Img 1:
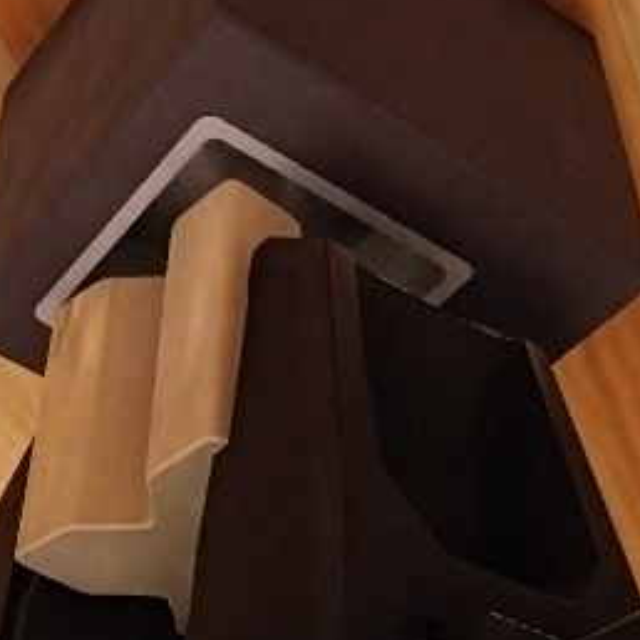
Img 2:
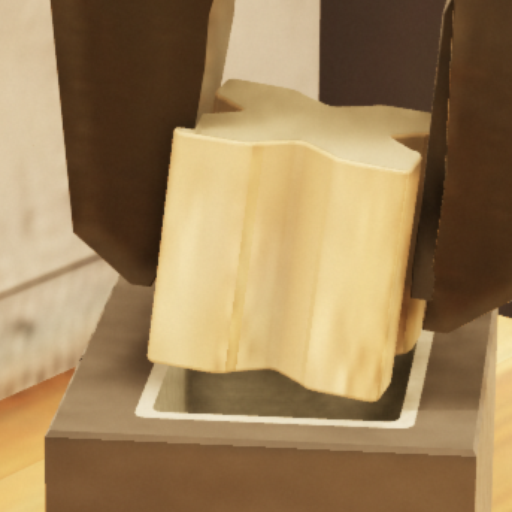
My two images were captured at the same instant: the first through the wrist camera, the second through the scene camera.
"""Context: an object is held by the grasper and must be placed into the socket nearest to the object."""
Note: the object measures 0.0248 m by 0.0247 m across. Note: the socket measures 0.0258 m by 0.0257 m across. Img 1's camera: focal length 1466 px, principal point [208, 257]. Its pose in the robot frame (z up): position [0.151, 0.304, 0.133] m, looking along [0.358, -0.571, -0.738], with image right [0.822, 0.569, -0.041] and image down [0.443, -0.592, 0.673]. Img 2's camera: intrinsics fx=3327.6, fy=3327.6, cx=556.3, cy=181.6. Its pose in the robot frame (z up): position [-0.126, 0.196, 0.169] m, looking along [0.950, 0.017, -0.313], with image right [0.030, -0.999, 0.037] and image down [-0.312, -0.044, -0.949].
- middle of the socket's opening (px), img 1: [247, 294]
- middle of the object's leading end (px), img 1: [244, 312]
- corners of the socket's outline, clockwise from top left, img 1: [211, 133], [453, 273], [278, 427], [50, 314]
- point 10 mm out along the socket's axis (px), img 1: [245, 376]
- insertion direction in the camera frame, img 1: [0.04, -0.67, 0.74]
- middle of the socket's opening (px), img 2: [289, 371]
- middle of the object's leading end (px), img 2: [287, 347]
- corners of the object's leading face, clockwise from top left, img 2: [202, 294], [422, 334], [379, 405], [144, 362]
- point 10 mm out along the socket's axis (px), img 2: [290, 282]
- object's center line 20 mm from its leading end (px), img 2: [311, 167]
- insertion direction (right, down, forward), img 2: [-0.04, 0.95, 0.31]
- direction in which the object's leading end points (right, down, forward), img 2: [-0.14, 0.95, 0.27]
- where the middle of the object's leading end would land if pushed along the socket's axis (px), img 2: [287, 372]
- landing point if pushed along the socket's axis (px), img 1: [245, 290]

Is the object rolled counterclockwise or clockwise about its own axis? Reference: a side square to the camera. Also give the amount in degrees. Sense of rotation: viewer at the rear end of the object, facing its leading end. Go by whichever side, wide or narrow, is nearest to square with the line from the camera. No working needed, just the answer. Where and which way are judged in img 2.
clockwise, 10 degrees

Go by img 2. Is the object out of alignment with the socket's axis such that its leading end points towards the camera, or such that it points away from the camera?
towards

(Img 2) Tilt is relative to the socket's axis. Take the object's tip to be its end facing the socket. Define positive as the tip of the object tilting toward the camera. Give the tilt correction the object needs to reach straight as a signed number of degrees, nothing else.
-2

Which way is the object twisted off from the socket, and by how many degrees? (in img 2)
Clockwise, 6°

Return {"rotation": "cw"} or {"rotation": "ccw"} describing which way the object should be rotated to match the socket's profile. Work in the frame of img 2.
{"rotation": "ccw"}

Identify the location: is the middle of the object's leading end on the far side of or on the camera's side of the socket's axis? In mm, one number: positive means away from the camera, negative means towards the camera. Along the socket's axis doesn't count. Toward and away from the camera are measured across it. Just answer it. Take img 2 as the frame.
-0.4

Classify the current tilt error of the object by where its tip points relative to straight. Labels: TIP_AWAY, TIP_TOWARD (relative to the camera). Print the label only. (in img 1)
TIP_TOWARD

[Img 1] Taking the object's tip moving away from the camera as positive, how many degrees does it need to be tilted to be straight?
7°
